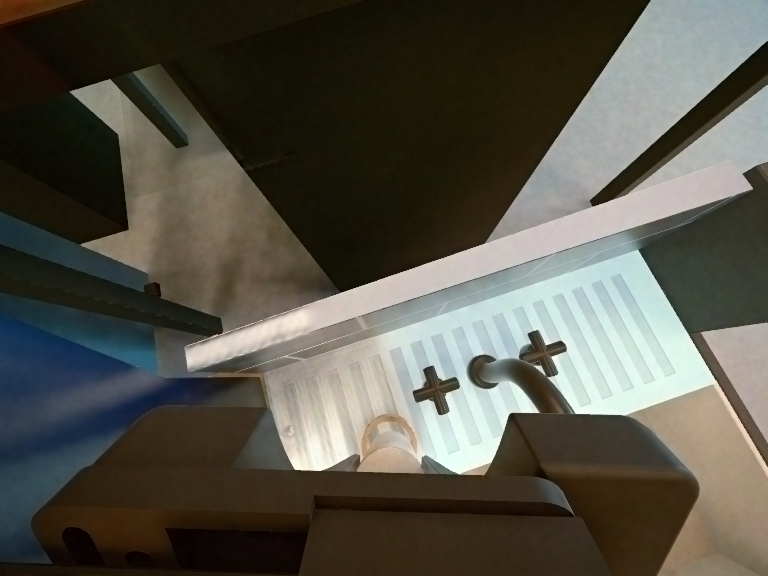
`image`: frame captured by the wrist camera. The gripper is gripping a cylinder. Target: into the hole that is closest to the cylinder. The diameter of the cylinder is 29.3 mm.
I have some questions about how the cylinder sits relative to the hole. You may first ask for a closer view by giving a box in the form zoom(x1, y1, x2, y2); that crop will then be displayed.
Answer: zoom(320, 390, 440, 510)
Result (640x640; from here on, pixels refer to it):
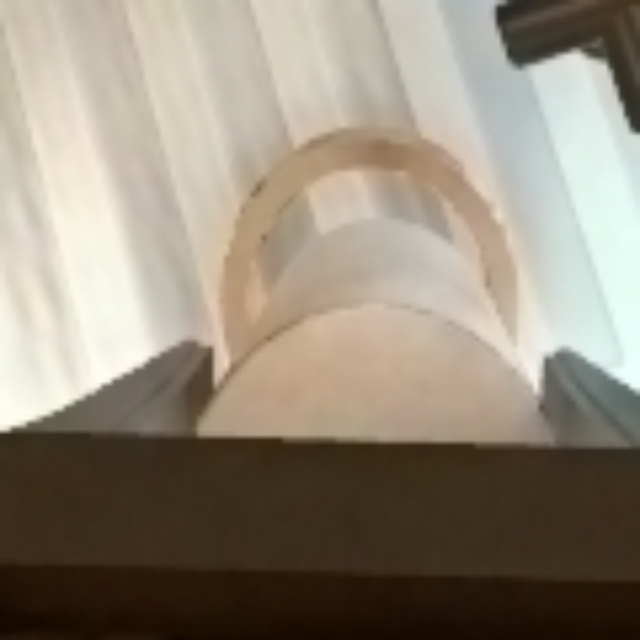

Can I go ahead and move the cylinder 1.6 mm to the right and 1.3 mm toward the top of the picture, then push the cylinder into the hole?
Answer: No. That move goes the wrong way. Tilt the cylinder's back end 5.0° toward the bottom of the picture, pivoting on its leading end. Move the cylinder 1.6 mm to the left and 1.3 mm toward the top of the picture. Then guide it straight in.

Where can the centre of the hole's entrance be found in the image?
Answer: (369, 298)

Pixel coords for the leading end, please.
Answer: (379, 350)

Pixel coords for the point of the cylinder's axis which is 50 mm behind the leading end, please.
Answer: (378, 427)

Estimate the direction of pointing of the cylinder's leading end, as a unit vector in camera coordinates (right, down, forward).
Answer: [0.02, 0.35, 0.94]

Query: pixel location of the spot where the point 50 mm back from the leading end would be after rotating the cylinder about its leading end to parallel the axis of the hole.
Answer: (375, 480)

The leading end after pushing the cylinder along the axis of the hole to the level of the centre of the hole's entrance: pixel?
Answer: (381, 309)

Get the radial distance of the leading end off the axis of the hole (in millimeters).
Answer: 2.1 mm
